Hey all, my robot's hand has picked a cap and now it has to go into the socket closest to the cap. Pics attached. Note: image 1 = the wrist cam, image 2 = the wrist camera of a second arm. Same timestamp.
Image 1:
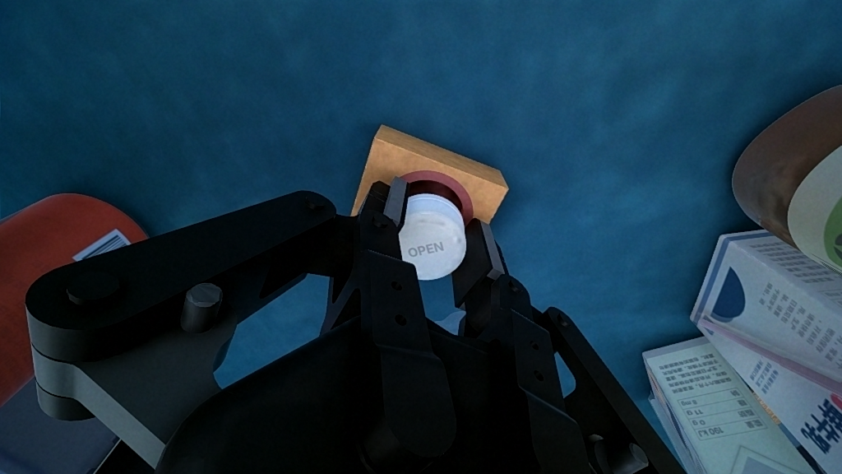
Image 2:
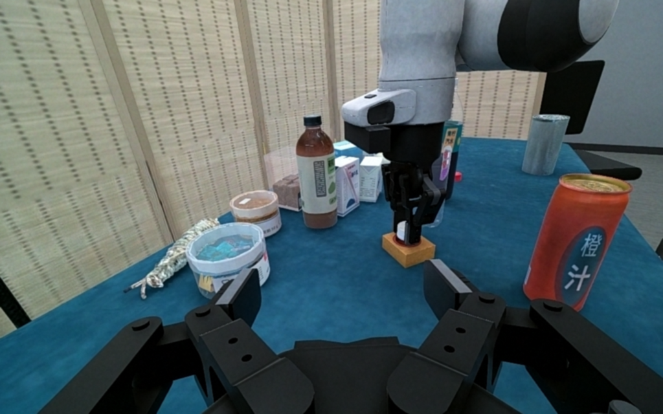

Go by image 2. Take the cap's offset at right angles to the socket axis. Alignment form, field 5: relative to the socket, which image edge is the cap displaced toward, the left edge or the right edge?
Right edge
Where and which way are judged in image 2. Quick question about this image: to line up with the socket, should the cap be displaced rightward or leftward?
It should be displaced leftward.
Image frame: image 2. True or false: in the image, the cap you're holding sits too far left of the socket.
False
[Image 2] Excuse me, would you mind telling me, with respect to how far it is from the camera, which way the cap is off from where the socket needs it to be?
Too far from the camera
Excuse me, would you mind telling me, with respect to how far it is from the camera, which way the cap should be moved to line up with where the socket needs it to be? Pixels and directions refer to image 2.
Nearer the camera
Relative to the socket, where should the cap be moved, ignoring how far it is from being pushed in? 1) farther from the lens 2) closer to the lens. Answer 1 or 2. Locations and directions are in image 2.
2
